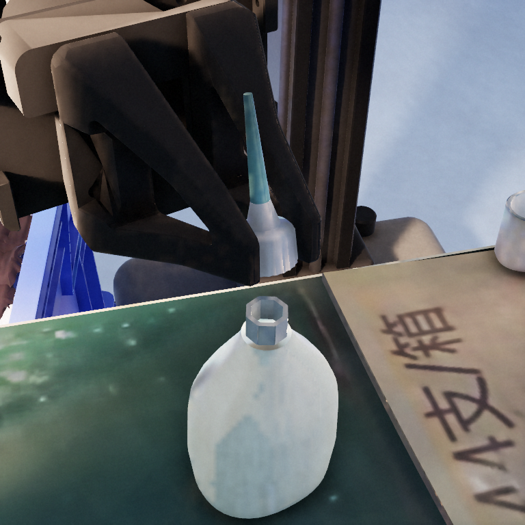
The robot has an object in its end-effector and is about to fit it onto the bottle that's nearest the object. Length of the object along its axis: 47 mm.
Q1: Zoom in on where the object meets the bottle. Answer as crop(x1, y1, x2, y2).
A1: crop(120, 140, 390, 410)
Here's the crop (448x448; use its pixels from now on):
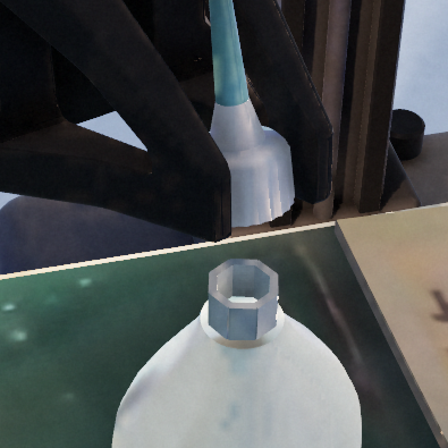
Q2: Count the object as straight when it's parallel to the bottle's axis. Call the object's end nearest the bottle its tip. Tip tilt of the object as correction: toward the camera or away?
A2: As correction, the tip should be tilted 13.5° away from the camera.
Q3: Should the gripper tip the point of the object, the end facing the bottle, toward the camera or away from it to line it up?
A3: Away from it
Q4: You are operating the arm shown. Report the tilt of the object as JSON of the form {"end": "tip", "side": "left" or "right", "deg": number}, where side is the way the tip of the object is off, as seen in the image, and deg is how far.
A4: {"end": "tip", "side": "right", "deg": 7.6}
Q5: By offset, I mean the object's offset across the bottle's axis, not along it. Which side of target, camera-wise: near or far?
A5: Far.
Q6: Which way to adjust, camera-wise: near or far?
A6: Near.
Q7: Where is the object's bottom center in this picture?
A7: (244, 203)
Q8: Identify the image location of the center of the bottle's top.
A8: (243, 283)
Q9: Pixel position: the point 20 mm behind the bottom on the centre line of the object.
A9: (231, 90)
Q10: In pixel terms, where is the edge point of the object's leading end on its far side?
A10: (246, 180)
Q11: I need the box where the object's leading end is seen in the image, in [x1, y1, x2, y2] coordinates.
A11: [193, 179, 295, 229]
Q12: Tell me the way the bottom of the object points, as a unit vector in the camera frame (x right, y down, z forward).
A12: [0.10, 0.87, 0.47]
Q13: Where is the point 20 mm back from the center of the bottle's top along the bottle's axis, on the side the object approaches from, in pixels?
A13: (246, 193)
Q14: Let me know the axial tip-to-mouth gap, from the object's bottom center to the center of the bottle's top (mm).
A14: 16.3
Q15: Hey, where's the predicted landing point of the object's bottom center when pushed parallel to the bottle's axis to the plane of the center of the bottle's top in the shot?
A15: (241, 275)
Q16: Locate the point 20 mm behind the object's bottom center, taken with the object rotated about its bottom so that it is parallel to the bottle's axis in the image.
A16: (248, 105)
